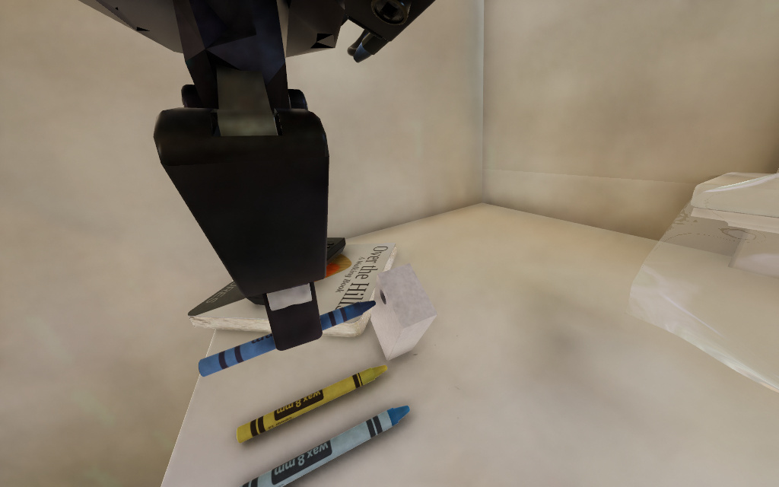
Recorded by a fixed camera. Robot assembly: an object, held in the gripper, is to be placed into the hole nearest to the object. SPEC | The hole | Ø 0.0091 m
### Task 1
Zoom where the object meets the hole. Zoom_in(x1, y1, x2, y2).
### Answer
zoom_in(320, 240, 420, 340)
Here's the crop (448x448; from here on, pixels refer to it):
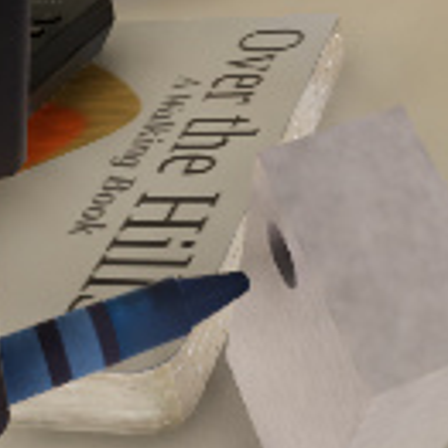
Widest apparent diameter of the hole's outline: 73 px
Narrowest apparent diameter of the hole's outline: 18 px
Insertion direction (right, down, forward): [0.91, -0.26, 0.33]

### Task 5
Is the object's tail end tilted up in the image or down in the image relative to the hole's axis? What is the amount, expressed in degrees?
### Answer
0.6° down
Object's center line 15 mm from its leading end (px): (137, 321)
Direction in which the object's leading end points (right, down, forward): [0.90, -0.27, 0.34]
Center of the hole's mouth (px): (281, 255)

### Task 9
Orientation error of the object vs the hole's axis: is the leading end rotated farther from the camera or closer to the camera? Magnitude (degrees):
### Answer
1.1° farther
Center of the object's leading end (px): (248, 279)
